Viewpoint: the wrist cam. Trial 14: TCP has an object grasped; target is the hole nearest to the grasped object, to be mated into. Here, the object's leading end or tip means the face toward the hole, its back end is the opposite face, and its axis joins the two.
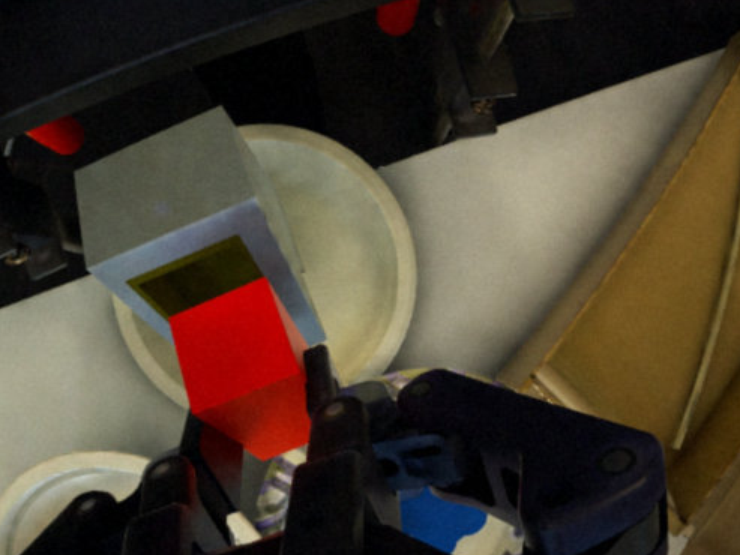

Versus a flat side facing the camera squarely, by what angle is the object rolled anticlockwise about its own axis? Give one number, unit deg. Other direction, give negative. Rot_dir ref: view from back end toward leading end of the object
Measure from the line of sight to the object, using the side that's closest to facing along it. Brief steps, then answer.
Across its leading end, its midline runs from [207, 356] to [293, 321]
Square to the camera, that would run from [205, 353] to [294, 324]
So it's rolled about 10° anticlockwise
So: 10
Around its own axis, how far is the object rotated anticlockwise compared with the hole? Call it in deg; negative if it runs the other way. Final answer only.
1
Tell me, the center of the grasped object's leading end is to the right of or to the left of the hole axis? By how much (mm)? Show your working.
Leading end at [250, 339], hole at [220, 307]
Gap along the axis ≈ 14.9 mm
Pushed straight in, it lands at [237, 299]
Its miss has a component of 17.9 px to the right
Scale that way ≈ 3.11 px/mm
Offset = 17.9 / 3.11 = 5.8 mm
So: Right, 5.8 mm
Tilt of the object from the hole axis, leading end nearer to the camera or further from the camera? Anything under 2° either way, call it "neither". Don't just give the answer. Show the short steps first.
If it were straight, the object would be seen about 66° from end-on
It's seen about 62° from end-on
Its back end leans 66 - 62 = 4° nearer to the camera, so its leading end points further from the camera
So: Further
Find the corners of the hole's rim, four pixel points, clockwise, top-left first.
[136, 284], [235, 243], [286, 324], [210, 354]
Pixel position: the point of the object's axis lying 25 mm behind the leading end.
[274, 411]
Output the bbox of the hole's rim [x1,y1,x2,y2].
[136, 243, 286, 354]
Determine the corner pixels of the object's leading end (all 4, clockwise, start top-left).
[167, 317], [265, 275], [314, 355], [238, 386]
